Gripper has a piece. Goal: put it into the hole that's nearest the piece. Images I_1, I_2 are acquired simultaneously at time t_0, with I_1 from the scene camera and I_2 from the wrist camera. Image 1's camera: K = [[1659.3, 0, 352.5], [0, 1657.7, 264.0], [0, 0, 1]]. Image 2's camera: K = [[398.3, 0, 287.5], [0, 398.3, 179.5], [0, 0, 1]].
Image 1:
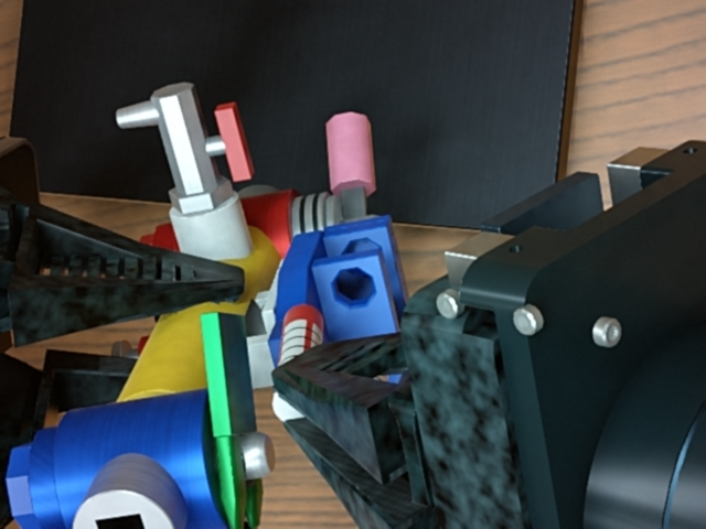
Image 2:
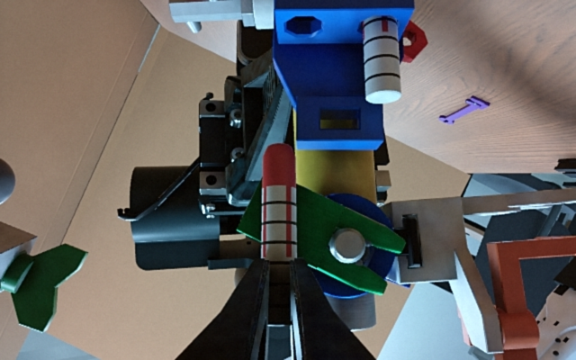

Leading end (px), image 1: [304, 317]
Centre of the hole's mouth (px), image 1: [353, 288]
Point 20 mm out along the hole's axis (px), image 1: [343, 320]
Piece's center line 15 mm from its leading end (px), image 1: [301, 344]
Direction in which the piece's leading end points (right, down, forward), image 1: [0.01, -0.35, 0.94]
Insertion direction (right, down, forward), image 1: [0.12, -0.37, 0.92]
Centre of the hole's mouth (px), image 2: [303, 26]
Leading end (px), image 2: [279, 146]
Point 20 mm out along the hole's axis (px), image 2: [304, 97]
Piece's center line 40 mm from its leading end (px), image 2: [279, 298]
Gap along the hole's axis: 31.6 mm
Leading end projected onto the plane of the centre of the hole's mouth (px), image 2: [279, 38]
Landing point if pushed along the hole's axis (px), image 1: [323, 266]
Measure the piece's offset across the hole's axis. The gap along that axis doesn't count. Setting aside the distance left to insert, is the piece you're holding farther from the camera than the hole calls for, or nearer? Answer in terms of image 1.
Nearer
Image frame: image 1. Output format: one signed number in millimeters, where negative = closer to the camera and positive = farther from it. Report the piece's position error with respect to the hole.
-2.9
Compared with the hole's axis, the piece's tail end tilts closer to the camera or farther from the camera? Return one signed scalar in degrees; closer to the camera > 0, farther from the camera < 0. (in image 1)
3
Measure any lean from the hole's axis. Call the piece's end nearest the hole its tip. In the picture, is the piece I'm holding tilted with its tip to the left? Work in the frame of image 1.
Yes
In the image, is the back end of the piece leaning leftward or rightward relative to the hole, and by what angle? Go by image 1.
Rightward, 5°
